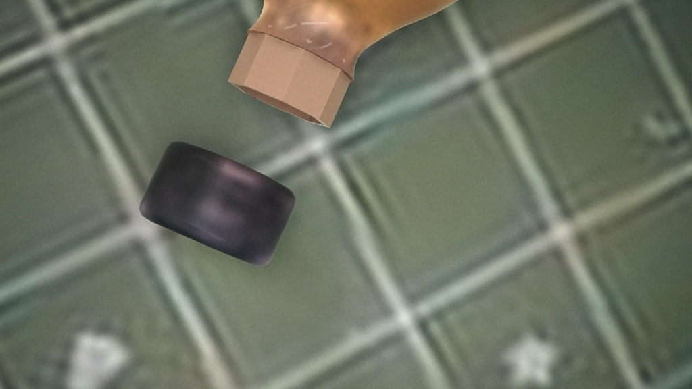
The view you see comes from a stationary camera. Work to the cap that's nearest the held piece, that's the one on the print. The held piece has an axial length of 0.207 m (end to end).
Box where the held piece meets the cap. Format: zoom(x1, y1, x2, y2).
zoom(130, 0, 440, 310)
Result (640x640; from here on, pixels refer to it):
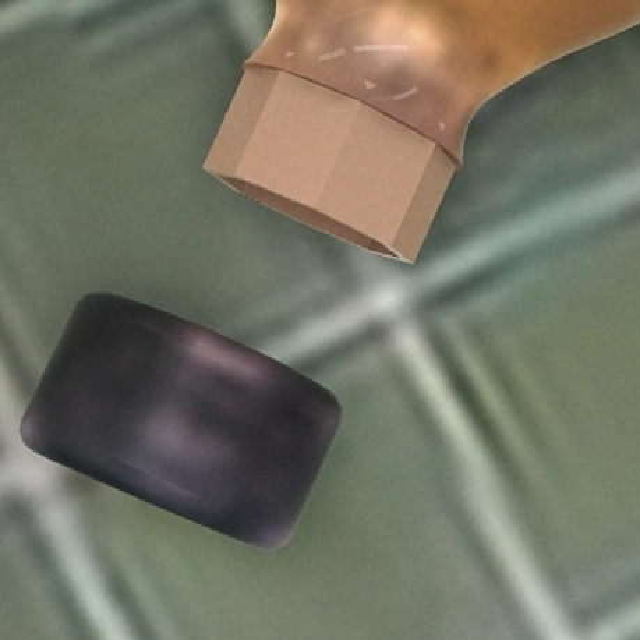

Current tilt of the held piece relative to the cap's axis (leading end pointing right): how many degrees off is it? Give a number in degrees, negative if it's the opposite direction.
0

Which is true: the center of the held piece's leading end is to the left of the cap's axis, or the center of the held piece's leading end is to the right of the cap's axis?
right

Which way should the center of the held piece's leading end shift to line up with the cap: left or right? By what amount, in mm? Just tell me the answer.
left, 3 mm

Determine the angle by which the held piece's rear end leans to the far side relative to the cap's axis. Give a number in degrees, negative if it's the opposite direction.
-5

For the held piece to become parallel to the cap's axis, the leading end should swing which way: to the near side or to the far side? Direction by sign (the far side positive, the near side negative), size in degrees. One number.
-5
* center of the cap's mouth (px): [216, 346]
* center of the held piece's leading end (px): [308, 217]
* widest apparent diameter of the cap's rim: 255 px
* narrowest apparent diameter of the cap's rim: 22 px
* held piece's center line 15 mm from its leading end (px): [365, 91]
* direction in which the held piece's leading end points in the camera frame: [-0.41, 0.91, -0.02]
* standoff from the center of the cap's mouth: 17 mm
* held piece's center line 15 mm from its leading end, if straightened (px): [363, 93]
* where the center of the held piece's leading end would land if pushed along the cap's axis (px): [243, 362]
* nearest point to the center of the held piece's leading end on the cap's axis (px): [283, 197]
